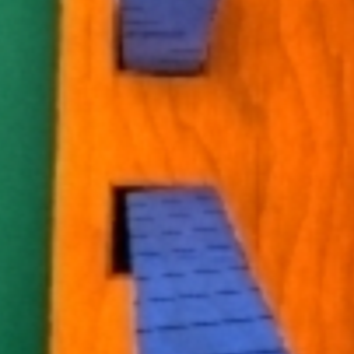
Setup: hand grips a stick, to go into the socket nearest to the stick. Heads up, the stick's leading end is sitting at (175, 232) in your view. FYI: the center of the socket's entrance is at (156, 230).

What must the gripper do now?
Swing the stick's back end 11 degrees toward the top of the picture, pivoting on its bottom. Twist it 7 degrees clockwise, as seen from its back end. Move the stick 2.9 mm left and 1.3 mm toward the top of the picture. Then guide it straight in.
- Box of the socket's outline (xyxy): [108, 182, 203, 277]
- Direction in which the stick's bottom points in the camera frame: [-0.06, -0.04, 1.00]
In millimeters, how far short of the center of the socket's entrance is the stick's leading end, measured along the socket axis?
Hard to tell when looking along the axis: about 11 to 41 mm. A side view would help.
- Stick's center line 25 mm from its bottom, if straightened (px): (178, 227)
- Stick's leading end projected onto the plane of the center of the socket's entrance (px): (172, 237)
